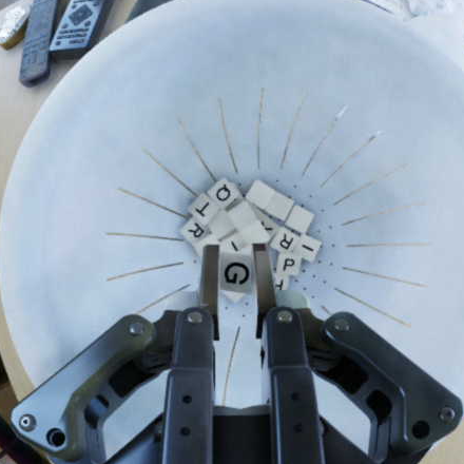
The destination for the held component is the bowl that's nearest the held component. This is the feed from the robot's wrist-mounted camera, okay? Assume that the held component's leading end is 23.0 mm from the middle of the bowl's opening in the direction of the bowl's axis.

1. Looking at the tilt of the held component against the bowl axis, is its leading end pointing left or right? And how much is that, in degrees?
Can't tell exactly from this view: somewhere between 12 deg left and 19 deg right. I'd look again from closer, or from another side.

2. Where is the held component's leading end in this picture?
[236, 271]

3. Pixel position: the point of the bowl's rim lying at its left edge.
[101, 254]

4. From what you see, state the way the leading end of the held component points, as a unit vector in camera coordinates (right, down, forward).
[0.01, 0.13, 0.99]

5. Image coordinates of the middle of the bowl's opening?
[282, 258]

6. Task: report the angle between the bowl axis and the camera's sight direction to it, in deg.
12 deg

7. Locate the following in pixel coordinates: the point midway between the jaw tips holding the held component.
[236, 259]

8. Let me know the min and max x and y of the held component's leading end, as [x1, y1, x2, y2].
[213, 248, 259, 293]

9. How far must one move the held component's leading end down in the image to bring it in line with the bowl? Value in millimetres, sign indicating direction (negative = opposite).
-4

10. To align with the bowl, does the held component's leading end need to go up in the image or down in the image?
up

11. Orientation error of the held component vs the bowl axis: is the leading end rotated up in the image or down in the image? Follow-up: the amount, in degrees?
Unclear from this view: somewhere between 25 deg up and 6 deg down. I'd look again from closer, or from another side.

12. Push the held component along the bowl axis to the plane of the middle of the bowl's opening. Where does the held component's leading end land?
[235, 265]

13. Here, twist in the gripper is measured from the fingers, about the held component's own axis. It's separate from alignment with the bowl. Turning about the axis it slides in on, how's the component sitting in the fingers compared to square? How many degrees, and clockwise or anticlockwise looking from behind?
11 degrees clockwise

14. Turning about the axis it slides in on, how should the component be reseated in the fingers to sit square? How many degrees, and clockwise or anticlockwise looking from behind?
11 degrees anticlockwise
